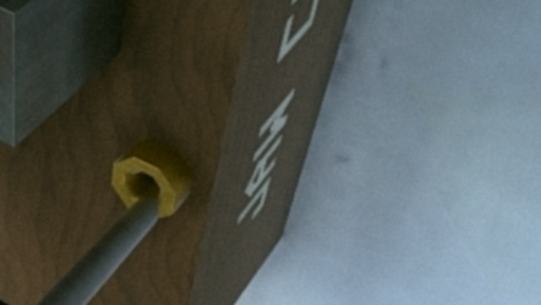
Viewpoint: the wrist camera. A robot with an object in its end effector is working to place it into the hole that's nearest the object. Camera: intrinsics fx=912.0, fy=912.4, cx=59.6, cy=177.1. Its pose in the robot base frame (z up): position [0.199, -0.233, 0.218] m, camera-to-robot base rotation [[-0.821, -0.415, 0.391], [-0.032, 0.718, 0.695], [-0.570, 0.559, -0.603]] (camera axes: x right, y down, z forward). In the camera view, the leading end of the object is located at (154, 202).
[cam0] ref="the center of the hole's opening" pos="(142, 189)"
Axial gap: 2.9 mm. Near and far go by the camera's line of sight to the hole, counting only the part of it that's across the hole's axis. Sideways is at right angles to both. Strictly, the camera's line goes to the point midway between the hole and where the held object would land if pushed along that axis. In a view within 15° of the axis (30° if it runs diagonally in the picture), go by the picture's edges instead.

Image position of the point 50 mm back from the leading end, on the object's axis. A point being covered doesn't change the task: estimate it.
(72, 292)

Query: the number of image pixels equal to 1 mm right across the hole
4.5

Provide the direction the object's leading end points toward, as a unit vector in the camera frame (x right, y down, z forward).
[0.37, -0.28, 0.89]

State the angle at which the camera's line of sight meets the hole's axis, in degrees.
50°

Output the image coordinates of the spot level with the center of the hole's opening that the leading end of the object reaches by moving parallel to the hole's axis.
(160, 194)

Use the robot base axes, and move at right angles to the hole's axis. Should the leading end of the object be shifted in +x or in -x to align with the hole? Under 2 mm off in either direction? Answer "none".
+x

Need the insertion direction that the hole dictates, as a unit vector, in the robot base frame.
[0.00, 0.00, -1.00]

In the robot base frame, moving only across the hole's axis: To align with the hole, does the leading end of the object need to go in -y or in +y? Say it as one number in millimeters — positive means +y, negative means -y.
1.1

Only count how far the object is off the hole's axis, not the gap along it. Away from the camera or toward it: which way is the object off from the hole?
toward

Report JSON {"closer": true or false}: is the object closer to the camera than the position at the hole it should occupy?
{"closer": true}

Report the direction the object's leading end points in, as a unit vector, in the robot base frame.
[0.16, 0.41, -0.90]

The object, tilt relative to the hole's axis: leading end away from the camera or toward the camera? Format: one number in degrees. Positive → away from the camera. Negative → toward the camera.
26

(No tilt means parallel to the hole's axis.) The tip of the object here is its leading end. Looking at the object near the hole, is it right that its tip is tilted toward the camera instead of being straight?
No

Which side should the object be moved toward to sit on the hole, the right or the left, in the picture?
left

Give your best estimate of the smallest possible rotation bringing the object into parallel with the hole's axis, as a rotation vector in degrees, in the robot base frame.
[-24, 10, 0]

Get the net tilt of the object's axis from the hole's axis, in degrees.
26°
